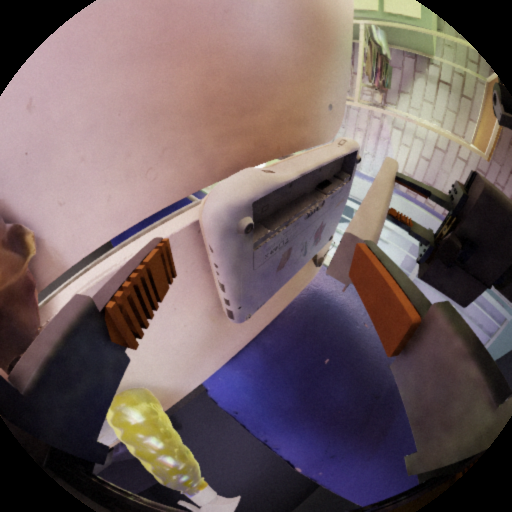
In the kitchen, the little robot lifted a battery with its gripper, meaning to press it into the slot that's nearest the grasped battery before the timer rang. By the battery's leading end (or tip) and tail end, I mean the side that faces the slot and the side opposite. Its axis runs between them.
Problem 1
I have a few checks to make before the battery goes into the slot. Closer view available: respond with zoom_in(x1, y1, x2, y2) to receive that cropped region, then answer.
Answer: zoom_in(210, 110, 450, 350)
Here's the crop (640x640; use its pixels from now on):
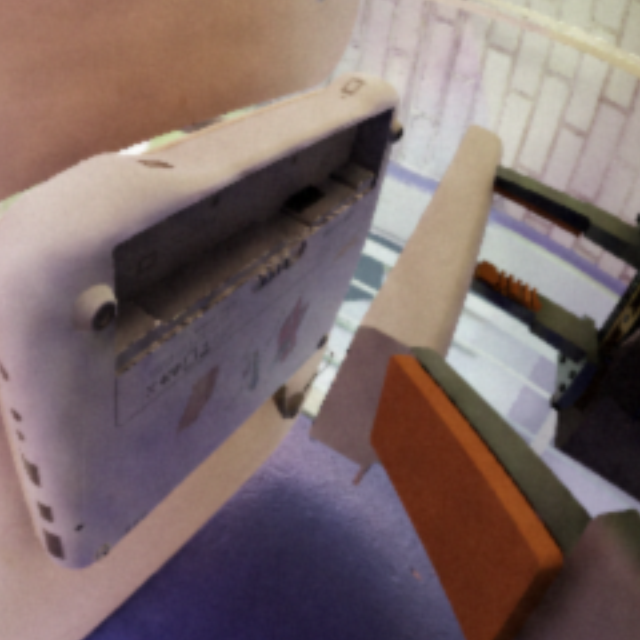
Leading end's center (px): [422, 225]
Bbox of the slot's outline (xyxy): [110, 105, 393, 379]
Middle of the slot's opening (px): [293, 203]
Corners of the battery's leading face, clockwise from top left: [470, 122], [445, 188], [306, 434], [359, 321]
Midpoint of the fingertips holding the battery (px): [477, 222]

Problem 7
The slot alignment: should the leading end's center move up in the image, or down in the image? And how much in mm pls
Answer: Down, 14 mm
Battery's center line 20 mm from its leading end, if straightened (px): [470, 249]
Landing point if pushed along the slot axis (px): [307, 171]
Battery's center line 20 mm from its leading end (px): [469, 250]

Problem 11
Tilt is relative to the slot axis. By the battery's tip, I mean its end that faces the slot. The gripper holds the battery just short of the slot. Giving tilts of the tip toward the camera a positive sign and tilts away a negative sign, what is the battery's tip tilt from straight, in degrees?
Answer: +8°

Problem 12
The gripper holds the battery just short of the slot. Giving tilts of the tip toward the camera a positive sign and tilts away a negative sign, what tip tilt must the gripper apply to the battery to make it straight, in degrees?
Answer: -8°
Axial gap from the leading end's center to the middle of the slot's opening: 51 mm
